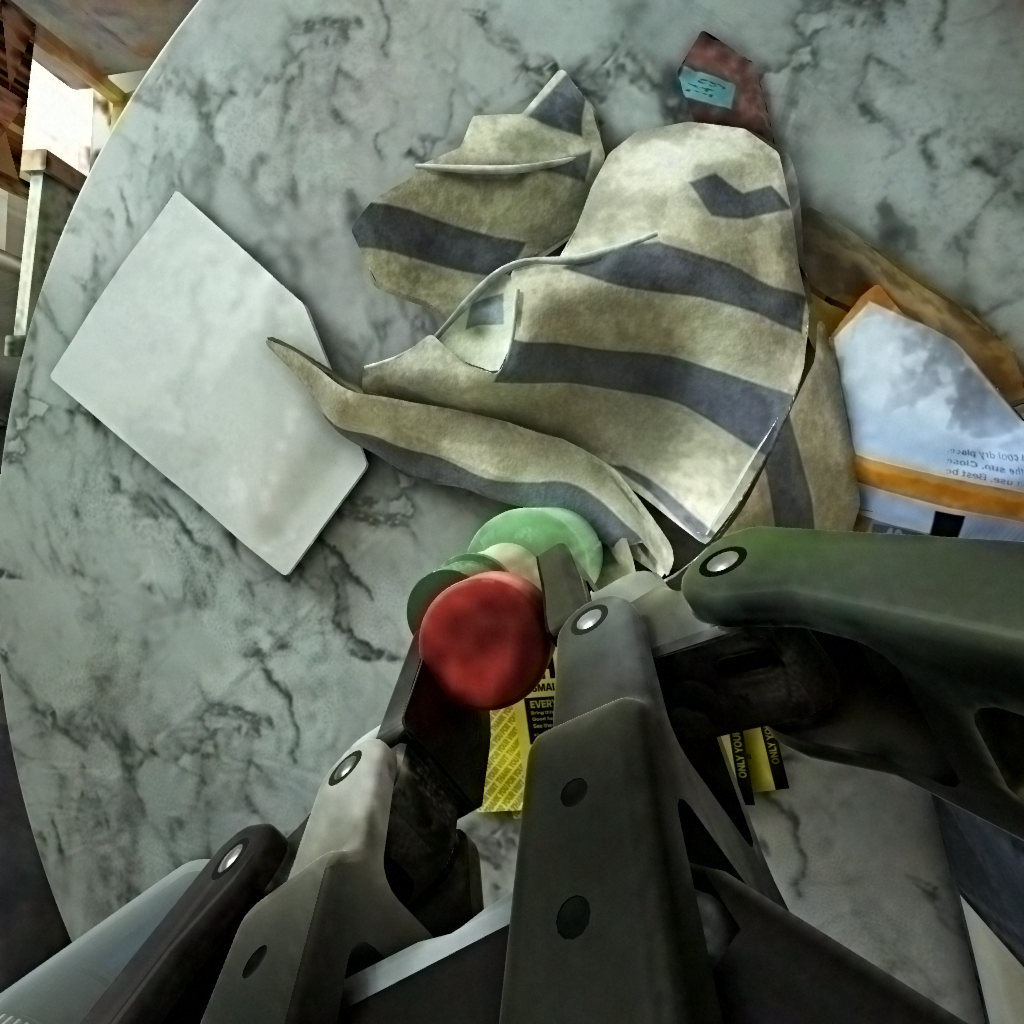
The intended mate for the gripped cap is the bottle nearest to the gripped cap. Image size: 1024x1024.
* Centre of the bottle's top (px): (447, 614)
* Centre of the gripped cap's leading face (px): (497, 630)
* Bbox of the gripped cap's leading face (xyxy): [439, 571, 557, 689]
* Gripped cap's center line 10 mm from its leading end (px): (485, 642)
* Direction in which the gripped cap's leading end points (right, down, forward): [0.19, 0.00, 0.98]
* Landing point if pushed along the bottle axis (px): (503, 623)
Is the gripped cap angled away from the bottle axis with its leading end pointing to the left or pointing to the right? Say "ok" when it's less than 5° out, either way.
ok
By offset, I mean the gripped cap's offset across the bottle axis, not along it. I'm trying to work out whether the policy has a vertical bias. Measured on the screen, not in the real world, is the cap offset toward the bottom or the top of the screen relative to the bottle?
Bottom
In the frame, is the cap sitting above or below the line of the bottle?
Below
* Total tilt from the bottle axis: 0°
